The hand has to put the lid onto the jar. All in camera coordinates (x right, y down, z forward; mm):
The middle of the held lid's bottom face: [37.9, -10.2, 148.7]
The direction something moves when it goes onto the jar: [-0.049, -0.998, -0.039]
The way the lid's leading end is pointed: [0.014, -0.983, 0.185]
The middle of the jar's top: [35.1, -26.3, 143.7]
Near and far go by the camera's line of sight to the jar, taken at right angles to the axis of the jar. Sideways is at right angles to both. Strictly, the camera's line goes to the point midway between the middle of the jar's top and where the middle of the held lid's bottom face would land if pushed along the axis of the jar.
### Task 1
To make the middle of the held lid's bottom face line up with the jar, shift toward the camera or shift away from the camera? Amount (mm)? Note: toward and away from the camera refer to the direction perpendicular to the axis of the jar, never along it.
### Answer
Toward, 4.8 mm

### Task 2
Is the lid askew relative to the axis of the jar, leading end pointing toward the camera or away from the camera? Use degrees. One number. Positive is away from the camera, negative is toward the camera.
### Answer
13

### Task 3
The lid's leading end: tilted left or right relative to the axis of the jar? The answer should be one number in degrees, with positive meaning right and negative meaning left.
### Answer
0

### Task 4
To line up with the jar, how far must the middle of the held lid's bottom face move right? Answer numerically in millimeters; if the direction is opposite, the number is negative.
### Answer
-0.8
